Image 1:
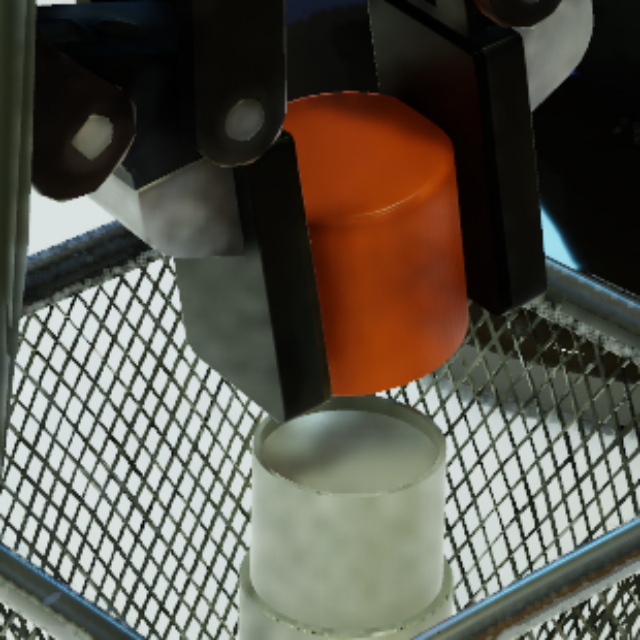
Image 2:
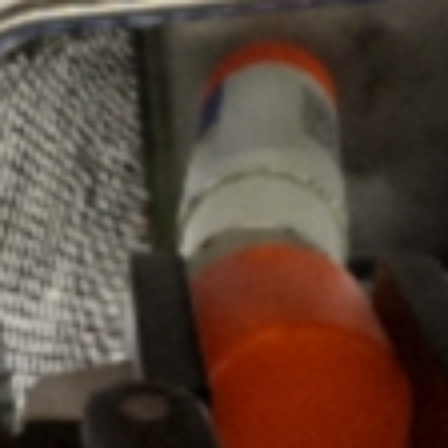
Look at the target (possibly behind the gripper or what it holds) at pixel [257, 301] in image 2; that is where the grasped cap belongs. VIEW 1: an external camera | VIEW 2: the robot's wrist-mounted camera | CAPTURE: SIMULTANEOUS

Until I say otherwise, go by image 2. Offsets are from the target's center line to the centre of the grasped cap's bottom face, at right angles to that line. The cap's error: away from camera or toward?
Toward the camera.
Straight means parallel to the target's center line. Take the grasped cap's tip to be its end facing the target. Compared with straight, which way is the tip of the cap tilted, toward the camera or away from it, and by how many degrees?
Away from the camera, 2°
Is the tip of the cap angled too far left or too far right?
Too far left
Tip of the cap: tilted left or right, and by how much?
Left by 9°
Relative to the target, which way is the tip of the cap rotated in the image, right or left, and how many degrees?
Left, 9 degrees
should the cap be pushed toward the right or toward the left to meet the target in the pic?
toward the left
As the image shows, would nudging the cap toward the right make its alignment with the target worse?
Yes
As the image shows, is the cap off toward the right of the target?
Yes
